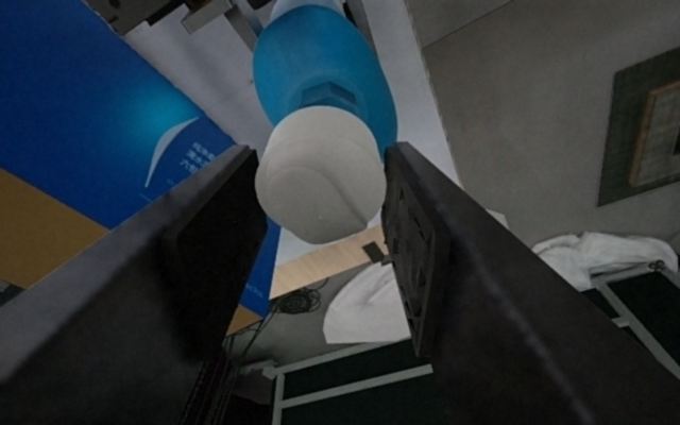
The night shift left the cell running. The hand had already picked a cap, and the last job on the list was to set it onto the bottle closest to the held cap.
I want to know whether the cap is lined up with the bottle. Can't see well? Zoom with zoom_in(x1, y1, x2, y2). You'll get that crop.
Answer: zoom_in(190, 40, 430, 280)
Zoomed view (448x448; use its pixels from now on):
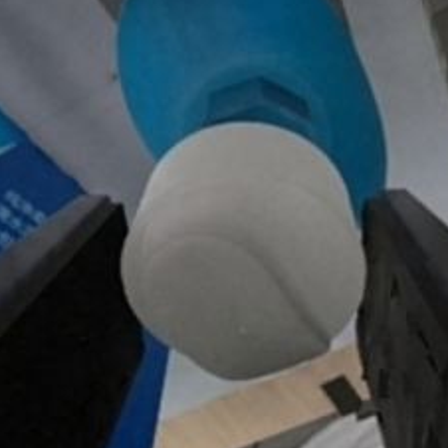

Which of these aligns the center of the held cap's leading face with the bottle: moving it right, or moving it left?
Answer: right

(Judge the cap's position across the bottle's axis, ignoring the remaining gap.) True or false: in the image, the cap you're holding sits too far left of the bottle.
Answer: True

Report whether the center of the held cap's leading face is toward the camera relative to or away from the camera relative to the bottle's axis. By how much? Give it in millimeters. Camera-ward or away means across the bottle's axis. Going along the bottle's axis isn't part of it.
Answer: toward, 2.2 mm

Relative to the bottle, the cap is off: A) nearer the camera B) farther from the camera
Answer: A

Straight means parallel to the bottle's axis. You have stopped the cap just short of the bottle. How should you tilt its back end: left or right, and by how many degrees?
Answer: Right, 2°

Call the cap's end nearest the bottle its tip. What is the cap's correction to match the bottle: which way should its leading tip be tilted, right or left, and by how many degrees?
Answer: Left, 2 degrees

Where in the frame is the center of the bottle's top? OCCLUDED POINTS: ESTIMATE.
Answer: (256, 168)

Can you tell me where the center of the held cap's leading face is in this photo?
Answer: (247, 222)

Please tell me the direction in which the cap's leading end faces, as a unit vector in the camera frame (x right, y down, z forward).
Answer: [-0.01, -0.67, 0.75]

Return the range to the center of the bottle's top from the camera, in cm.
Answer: 11.1 cm

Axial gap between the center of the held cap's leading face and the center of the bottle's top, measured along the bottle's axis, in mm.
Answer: 24.1 mm

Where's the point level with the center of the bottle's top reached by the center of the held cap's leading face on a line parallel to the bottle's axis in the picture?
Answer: (246, 157)
